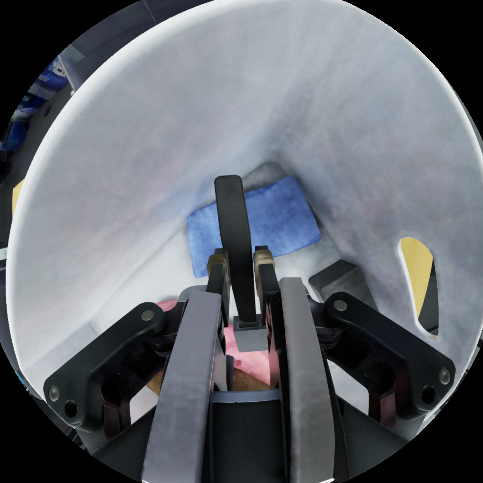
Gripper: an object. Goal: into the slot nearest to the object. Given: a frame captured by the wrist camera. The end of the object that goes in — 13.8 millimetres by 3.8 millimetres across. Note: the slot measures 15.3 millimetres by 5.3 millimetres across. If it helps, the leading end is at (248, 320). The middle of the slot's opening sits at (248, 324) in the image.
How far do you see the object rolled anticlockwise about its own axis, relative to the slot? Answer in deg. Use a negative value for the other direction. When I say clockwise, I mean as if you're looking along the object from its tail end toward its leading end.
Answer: -7.2
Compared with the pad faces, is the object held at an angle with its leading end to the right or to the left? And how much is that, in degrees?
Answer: 2.9 degrees right
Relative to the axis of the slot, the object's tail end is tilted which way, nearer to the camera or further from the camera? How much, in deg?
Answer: 1.0 degrees nearer
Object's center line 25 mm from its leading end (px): (245, 299)
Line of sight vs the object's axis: 35.8 degrees
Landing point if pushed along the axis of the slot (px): (248, 321)
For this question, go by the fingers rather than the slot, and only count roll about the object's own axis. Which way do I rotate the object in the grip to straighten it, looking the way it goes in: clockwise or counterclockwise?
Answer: counterclockwise
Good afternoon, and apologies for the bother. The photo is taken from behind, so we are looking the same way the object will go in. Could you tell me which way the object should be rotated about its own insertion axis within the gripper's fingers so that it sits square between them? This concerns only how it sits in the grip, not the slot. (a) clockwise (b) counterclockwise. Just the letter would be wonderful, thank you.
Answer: b
